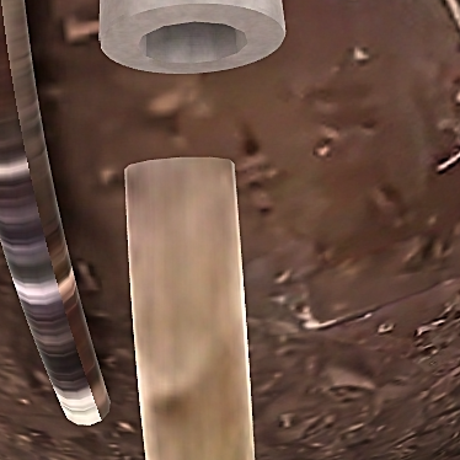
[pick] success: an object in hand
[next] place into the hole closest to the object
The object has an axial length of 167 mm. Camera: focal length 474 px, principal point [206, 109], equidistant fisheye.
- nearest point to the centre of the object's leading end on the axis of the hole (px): [199, 165]
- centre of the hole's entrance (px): [192, 44]

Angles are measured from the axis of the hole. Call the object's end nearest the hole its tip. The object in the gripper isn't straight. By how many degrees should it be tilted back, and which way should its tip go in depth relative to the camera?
2°, tip toward the camera

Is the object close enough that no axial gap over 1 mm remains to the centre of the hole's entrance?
no
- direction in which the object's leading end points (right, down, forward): [-0.07, -0.96, 0.27]

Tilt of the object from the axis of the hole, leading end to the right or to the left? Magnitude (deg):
0 degrees

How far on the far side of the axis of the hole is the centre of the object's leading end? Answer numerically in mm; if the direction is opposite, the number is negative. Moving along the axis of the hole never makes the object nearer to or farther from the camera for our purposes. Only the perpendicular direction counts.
1.0

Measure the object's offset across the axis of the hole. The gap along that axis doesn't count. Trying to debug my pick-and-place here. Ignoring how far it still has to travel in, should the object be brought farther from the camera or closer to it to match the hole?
Closer
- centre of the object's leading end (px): [179, 166]
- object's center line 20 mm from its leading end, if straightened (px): [186, 286]
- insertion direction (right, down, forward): [-0.06, -0.97, 0.24]
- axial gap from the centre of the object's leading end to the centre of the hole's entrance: 21.3 mm
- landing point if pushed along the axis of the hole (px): [174, 47]

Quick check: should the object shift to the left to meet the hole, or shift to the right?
It should shift to the right.
